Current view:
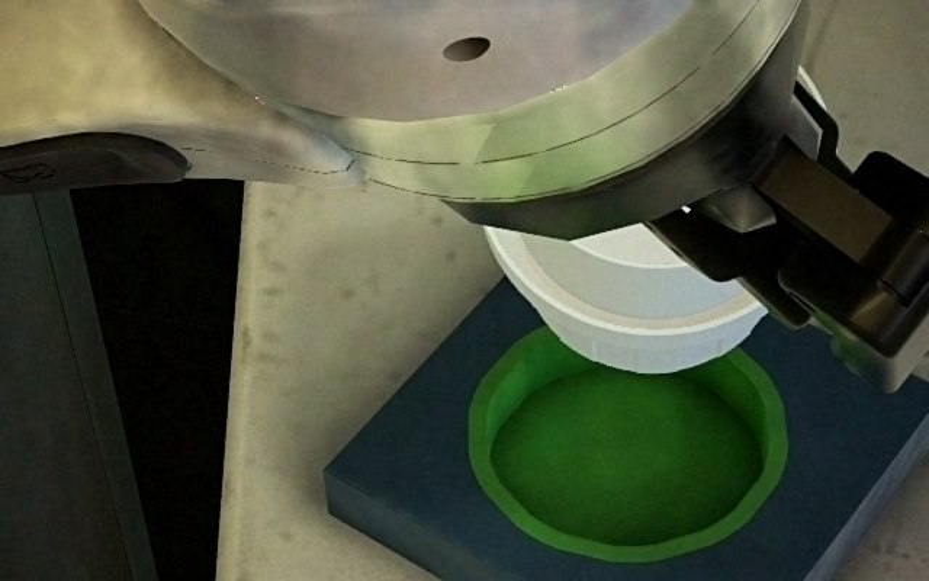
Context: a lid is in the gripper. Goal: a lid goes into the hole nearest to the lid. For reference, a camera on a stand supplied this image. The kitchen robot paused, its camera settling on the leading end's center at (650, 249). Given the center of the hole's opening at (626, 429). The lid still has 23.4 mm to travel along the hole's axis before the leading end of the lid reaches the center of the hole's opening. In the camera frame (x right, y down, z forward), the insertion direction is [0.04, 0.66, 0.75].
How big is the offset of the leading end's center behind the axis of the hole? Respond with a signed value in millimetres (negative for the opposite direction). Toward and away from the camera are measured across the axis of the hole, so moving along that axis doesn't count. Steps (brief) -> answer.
Leading end at (650, 249), hole at (626, 429)
Gap along the axis ≈ 23.4 mm
Pushed straight in, it lands at (648, 319)
Its miss has a component of 110.8 px away from the viewer
Scale that way ≈ 3.48 px/mm
Offset = 110.8 / 3.48 = 31.8 mm
Final answer: +31.8
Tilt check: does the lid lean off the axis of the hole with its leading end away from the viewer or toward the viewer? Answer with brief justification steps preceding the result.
Leading end at (650, 249)
10 mm back along its center line: (651, 232)
If it were straight, that would be at (651, 218)
The difference has a component of 12.4 px toward the viewer
At about 3.4 px/mm, that's 12.4 / 3.4 = 3.6 mm
Its tail end leans asin(3.6 / 10) = 21° that way, so its leading end points away from the viewer
Final answer: Away
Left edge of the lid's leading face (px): (517, 245)
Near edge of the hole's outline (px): (623, 546)
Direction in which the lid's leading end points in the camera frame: [0.05, 0.34, 0.94]
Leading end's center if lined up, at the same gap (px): (628, 360)
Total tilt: 21 degrees
